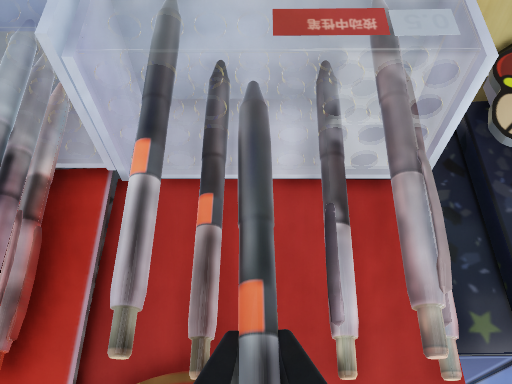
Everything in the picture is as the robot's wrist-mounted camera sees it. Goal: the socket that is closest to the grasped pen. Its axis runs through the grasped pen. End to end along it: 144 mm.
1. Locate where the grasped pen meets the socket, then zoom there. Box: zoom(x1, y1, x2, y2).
zoom(200, 30, 340, 170)
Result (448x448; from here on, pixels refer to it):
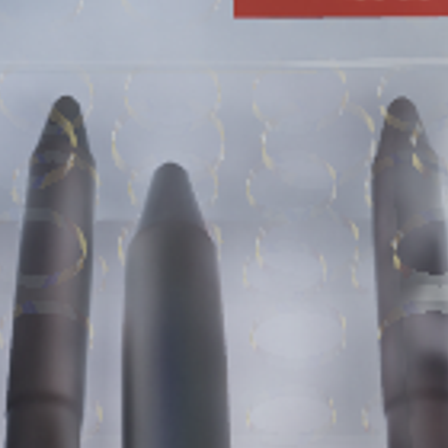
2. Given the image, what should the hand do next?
It's lined up and straight, so guide it straight in.
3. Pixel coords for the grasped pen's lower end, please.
(170, 169)
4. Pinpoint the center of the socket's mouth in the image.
(168, 149)
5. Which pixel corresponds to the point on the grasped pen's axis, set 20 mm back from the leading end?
(172, 304)
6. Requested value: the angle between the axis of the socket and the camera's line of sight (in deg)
43
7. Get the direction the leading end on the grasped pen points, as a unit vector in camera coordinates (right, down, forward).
[-0.02, -0.84, 0.54]
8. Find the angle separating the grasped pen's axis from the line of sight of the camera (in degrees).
43
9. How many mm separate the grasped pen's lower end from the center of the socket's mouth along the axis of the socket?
5 mm
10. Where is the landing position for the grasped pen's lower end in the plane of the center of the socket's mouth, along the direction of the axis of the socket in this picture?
(170, 137)
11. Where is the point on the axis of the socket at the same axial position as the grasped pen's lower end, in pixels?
(168, 180)
